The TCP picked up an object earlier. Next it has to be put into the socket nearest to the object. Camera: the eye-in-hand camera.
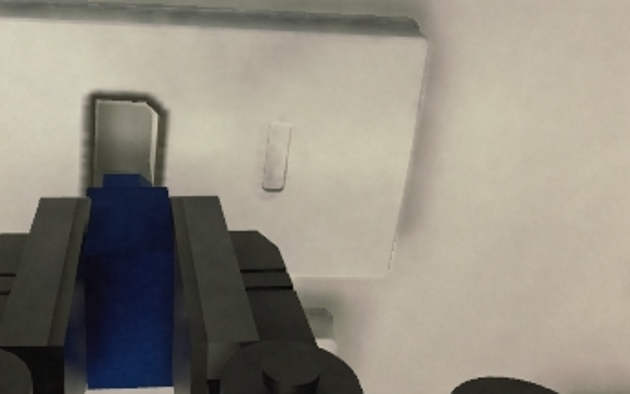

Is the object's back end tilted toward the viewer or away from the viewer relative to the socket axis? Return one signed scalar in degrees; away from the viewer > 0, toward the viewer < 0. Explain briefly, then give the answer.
If it were straight, the object would be seen about 31° from end-on
It's seen about 31° from end-on
Its back end leans 31 - 31 = 0°
Answer: 0

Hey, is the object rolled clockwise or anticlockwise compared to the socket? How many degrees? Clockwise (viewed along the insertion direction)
4 degrees anticlockwise

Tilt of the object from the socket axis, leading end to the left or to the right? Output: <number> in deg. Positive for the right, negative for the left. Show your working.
Leading end at (128, 219)
20 mm back along its center line: (130, 296)
If it were straight, that would be at (131, 296)
The difference has a component of 1.6 px to the left
At about 7.36 px/mm, that's 1.6 / 7.36 = 0.2 mm
Its back end leans asin(0.2 / 20) = 1° that way, so its leading end points to the right
Answer: 1

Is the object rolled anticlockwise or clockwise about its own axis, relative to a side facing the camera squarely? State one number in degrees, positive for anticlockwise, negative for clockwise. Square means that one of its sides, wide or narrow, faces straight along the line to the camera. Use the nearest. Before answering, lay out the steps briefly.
Across its leading end, its midline runs from (104, 220) to (153, 219)
Square to the camera, that would run from (104, 220) to (153, 219)
So it's rolled about 0°
Answer: 0

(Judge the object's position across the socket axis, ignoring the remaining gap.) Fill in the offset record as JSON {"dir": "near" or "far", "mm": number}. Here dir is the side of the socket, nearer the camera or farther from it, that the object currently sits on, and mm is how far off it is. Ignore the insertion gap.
{"dir": "far", "mm": 2.6}

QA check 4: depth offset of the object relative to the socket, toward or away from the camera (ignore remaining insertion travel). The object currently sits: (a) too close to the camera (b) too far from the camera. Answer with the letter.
b

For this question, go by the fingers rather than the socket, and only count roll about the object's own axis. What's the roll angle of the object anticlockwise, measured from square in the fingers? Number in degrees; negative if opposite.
1

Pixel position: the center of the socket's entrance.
(125, 152)

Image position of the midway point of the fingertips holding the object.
(130, 284)

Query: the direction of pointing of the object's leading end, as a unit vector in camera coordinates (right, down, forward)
[-0.07, -0.32, 0.95]

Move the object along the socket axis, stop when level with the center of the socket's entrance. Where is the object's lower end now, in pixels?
(126, 164)
